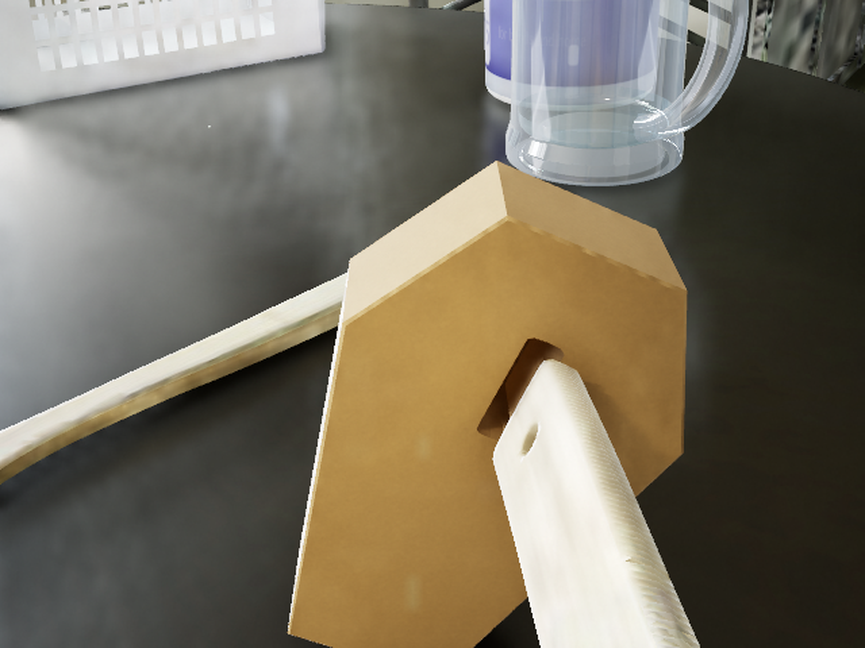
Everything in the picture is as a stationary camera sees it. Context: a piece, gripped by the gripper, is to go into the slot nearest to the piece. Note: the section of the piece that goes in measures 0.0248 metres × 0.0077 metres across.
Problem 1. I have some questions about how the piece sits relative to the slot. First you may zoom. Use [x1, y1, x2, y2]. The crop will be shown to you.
[290, 168, 770, 648]
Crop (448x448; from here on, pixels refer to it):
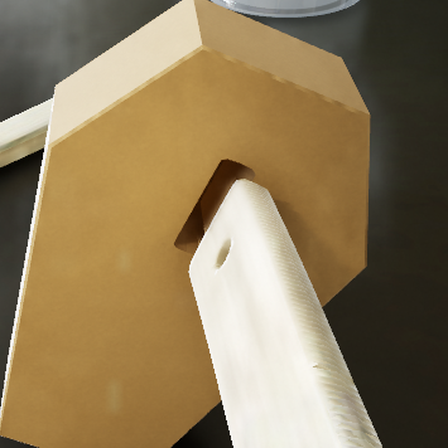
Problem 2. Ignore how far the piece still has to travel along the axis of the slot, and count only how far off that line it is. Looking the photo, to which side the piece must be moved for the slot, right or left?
Left
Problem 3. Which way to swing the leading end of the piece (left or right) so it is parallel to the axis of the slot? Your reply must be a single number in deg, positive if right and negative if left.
2.8
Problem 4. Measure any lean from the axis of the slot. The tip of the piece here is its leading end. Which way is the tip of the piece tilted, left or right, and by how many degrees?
Left, 2.8 degrees
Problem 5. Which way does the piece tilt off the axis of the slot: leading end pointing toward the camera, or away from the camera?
Away
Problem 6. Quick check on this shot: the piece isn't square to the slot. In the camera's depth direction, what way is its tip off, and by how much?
Away from the camera, 10.6°
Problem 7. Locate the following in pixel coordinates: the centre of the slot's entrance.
(213, 209)
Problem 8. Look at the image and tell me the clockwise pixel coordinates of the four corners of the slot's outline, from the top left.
(223, 156), (258, 170), (205, 259), (171, 246)
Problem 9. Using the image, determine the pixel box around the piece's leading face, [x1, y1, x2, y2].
[191, 179, 260, 272]
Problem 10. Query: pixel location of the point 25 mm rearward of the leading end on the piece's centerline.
(242, 278)
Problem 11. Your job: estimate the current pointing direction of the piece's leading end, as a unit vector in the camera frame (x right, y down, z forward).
[-0.03, -0.31, 0.95]
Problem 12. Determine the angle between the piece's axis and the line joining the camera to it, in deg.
24.0 degrees
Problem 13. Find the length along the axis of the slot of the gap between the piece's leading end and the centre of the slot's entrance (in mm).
8.1 mm
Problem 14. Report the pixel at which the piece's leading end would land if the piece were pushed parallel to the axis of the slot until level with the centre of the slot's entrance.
(222, 206)
